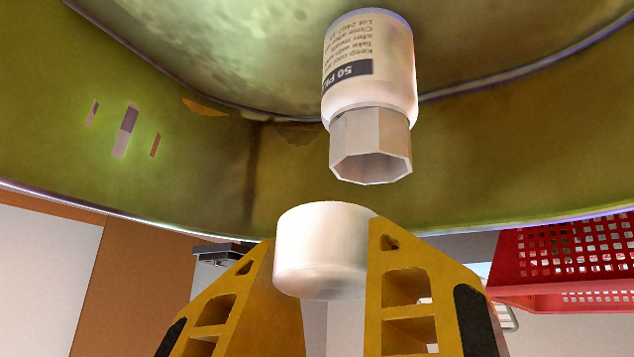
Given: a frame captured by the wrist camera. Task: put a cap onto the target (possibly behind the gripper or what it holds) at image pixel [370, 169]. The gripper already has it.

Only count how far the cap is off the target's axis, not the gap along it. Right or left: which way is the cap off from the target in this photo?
It's off to the left.

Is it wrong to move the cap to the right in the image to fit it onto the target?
No

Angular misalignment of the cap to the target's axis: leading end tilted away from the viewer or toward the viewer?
away

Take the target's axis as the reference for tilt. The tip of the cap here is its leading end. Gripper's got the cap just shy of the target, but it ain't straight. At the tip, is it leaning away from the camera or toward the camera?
Away

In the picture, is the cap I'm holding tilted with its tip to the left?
Yes

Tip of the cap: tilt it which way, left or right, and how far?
2° to the right
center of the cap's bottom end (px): (330, 226)
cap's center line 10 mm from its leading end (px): (330, 255)
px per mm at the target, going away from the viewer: 1.2
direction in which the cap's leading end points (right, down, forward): [0.02, -0.83, 0.55]
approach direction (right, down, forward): [0.04, -0.92, 0.39]
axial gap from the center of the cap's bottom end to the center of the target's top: 21.2 mm
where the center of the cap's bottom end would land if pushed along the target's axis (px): (332, 168)
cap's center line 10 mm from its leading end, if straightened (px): (329, 257)
